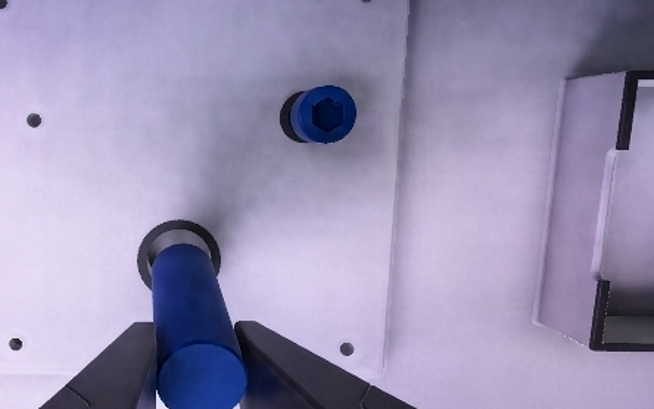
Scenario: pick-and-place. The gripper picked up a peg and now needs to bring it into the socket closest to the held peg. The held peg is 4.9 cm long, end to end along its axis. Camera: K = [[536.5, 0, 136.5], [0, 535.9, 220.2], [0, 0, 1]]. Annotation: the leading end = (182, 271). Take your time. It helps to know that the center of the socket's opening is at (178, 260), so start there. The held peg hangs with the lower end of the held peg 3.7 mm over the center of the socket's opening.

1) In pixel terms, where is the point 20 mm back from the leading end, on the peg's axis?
(188, 306)
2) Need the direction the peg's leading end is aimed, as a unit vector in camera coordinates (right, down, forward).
[0.01, -0.30, 0.95]
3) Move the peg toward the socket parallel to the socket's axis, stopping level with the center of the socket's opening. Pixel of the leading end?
(181, 268)
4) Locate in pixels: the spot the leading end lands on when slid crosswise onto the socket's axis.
(179, 264)
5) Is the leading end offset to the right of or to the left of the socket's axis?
right
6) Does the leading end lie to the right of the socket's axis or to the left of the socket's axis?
right
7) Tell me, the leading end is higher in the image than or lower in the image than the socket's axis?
lower
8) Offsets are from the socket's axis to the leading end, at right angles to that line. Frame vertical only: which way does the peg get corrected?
Toward the top
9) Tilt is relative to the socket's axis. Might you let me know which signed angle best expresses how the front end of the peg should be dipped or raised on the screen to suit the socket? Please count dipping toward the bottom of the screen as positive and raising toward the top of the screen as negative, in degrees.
+8°
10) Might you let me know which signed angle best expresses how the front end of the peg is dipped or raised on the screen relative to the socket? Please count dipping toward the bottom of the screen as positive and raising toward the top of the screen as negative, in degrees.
-8°
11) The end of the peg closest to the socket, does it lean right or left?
It leans left.
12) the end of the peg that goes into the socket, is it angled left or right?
left
